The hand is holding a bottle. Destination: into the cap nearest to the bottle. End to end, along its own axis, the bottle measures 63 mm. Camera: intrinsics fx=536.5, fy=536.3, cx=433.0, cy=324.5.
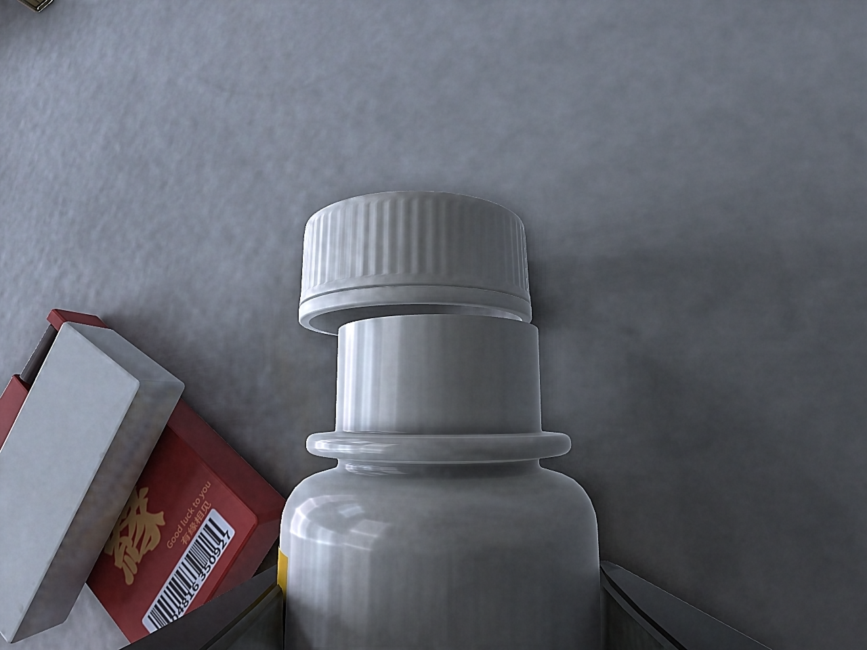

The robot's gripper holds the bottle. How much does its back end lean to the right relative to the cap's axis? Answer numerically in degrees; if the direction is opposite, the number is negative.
-1

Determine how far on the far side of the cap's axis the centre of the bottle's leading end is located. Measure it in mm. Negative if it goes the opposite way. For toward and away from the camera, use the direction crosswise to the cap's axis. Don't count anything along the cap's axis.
-8.4

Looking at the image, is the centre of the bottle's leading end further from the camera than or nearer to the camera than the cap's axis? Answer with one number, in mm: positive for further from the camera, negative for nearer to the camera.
-8.4

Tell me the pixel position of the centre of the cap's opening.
[416, 325]

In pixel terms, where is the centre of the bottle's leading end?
[438, 332]

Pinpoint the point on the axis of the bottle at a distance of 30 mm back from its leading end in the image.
[438, 586]

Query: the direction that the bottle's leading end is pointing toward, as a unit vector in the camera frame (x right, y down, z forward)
[0.00, -0.99, 0.17]

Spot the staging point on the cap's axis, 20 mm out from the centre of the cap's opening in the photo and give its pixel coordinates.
[417, 469]

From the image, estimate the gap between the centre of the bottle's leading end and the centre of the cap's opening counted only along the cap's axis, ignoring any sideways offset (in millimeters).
2.4 mm

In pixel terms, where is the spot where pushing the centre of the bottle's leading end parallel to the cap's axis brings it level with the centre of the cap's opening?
[437, 314]
